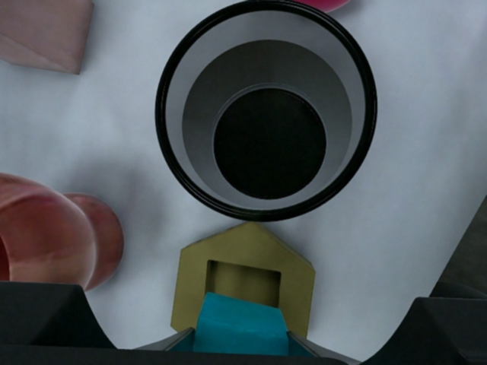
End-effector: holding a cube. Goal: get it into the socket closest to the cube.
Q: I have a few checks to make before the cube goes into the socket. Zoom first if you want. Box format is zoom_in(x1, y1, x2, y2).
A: zoom_in(180, 185, 360, 365)
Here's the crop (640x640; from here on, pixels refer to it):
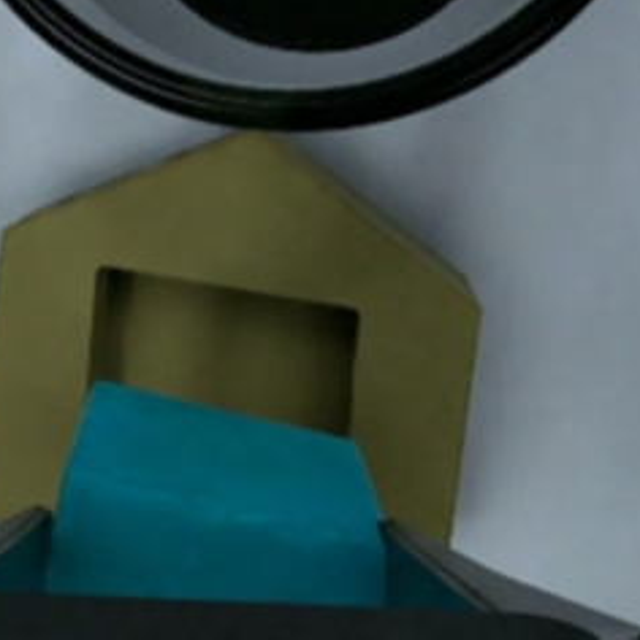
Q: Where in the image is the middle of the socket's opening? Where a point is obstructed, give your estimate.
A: x=216, y=408
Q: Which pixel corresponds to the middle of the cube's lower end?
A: x=202, y=530
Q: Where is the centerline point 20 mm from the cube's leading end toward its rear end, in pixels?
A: x=205, y=593
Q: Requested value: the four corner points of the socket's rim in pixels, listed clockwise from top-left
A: x=98, y=264, x=371, y=310, x=337, y=557, x=65, y=504
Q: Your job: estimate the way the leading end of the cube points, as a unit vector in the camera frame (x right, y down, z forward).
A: [-0.04, 0.05, 1.00]
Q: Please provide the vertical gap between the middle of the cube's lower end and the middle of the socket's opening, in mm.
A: 20.1 mm
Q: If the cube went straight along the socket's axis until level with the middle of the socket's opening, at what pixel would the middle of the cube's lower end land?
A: x=217, y=478
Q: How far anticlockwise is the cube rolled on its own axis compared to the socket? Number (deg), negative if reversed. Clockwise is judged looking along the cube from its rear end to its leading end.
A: -6
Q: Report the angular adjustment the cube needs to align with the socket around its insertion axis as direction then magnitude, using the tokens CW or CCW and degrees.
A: CCW 6
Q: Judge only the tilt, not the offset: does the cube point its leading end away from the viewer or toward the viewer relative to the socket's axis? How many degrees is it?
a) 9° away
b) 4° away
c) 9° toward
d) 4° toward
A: b
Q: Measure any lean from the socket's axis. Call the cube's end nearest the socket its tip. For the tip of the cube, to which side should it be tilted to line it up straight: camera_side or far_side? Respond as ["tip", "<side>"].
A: ["tip", "camera_side"]
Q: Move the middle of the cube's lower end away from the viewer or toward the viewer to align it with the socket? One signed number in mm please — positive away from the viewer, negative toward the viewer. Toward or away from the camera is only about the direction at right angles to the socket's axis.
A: -11.7
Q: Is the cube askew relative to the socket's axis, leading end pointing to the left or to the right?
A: left
